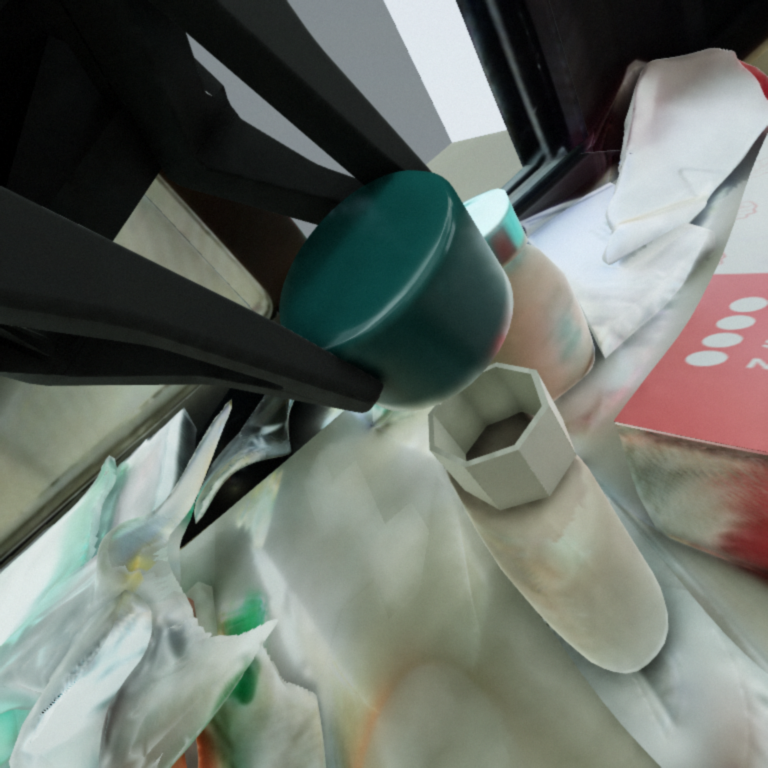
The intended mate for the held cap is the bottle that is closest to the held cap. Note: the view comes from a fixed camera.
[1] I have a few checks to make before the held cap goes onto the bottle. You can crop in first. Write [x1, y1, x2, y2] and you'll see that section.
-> [240, 110, 690, 560]
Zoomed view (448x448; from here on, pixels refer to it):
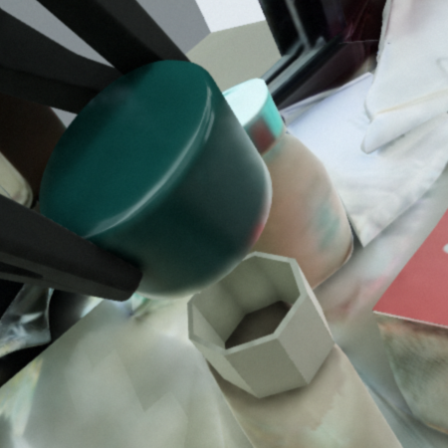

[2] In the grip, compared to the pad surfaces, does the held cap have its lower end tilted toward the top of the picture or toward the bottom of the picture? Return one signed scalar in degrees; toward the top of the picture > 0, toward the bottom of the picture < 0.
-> 0.8

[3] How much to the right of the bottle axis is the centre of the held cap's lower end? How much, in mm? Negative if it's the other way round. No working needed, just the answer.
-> -0.2

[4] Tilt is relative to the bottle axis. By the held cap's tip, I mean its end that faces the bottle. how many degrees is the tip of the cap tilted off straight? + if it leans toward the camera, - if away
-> -15.1°

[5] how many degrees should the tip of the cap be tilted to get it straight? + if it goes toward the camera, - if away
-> +15.1°

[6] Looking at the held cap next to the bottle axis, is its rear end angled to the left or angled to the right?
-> left

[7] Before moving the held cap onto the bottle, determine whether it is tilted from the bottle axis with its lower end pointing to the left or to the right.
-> right

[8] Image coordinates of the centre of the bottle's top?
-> [241, 298]

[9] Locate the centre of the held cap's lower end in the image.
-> [182, 216]

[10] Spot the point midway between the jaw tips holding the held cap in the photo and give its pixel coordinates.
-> [173, 197]

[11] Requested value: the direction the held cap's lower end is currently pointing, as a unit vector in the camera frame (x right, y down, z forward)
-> [0.58, 0.42, 0.70]

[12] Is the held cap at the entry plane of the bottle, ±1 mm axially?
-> no

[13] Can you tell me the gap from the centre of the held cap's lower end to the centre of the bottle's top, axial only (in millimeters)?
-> 26.3

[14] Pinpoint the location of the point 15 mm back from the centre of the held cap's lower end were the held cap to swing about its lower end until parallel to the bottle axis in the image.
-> [140, 154]

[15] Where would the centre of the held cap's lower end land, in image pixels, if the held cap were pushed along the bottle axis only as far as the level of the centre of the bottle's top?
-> [239, 298]
